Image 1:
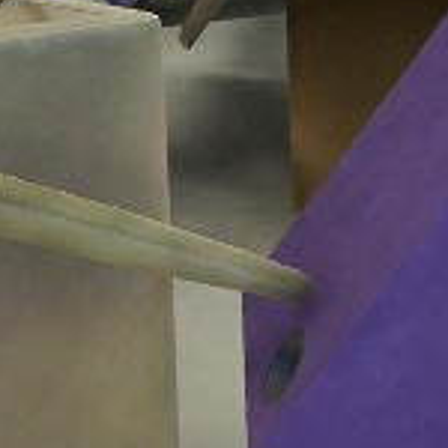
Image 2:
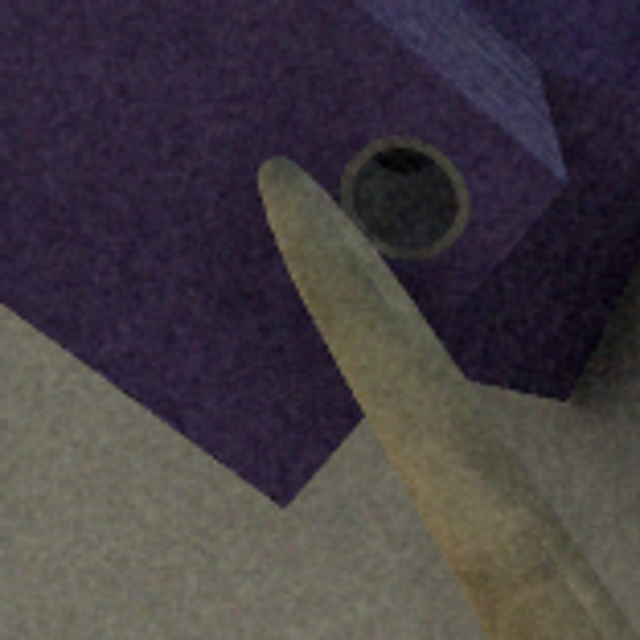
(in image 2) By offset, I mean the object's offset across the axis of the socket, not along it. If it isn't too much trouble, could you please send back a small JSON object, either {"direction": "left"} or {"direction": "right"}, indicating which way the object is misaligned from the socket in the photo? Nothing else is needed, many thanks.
{"direction": "left"}

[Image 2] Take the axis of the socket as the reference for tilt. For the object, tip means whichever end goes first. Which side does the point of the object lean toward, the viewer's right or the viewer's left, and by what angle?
The viewer's left, 10°

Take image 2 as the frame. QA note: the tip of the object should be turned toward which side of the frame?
Right

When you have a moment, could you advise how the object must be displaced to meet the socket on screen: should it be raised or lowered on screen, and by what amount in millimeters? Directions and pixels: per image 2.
Lowered, 1.9 mm

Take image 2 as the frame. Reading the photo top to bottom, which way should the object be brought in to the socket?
Toward the bottom

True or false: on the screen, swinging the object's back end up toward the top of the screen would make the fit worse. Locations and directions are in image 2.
False

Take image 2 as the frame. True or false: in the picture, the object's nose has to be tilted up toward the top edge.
False
